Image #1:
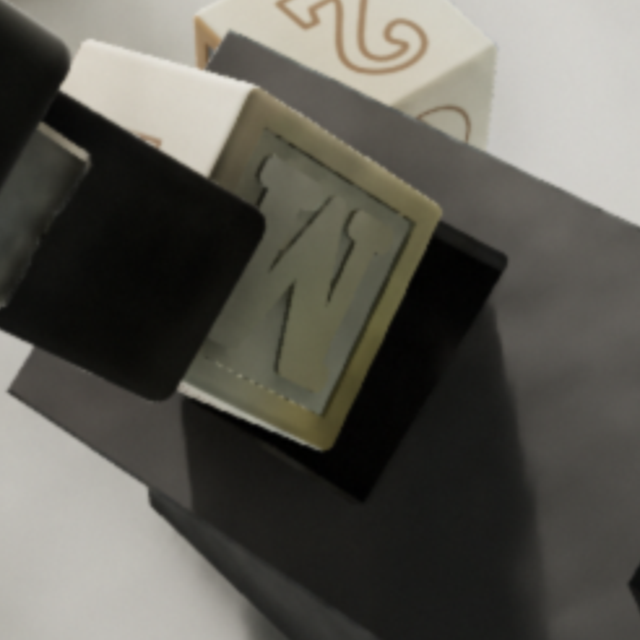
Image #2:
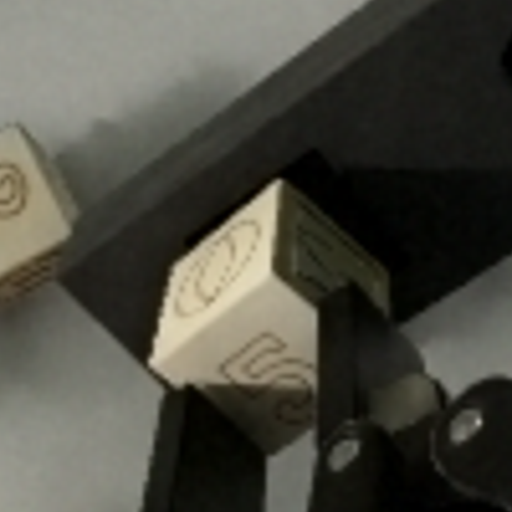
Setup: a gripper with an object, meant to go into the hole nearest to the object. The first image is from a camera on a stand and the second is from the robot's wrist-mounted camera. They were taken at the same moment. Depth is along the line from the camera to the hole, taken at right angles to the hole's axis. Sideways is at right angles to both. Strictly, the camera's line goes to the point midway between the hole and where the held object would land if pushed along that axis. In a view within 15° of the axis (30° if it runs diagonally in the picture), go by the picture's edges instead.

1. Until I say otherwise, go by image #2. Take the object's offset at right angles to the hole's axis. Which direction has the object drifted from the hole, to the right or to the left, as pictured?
It has drifted to the left.
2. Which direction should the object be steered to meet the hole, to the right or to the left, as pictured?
It should be steered to the right.
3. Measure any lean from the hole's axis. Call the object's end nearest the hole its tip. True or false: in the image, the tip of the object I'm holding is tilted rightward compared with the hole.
True
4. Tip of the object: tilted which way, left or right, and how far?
3° to the right
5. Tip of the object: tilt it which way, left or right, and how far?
3° to the left
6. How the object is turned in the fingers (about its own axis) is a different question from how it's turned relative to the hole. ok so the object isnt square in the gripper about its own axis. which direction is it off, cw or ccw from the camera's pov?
ccw
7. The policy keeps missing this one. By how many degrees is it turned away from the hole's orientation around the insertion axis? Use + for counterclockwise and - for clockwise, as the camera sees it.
6°
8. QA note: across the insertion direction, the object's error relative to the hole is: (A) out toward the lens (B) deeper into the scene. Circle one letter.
B
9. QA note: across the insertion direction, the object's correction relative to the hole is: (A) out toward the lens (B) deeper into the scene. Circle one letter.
A
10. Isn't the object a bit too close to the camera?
No
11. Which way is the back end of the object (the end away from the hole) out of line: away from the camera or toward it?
Away from the camera
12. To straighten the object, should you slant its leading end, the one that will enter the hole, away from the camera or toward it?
away
